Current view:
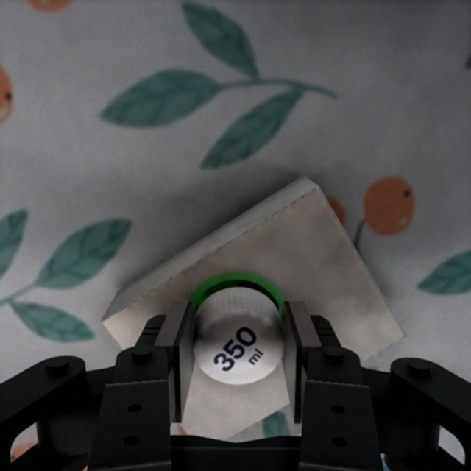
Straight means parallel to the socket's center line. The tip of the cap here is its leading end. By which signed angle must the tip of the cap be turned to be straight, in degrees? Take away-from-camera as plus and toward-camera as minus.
+11°
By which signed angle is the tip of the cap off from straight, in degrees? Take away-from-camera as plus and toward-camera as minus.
-11°
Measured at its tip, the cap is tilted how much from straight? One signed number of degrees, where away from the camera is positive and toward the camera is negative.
-11°
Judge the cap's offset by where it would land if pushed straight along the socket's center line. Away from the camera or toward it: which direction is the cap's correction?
Away from the camera.
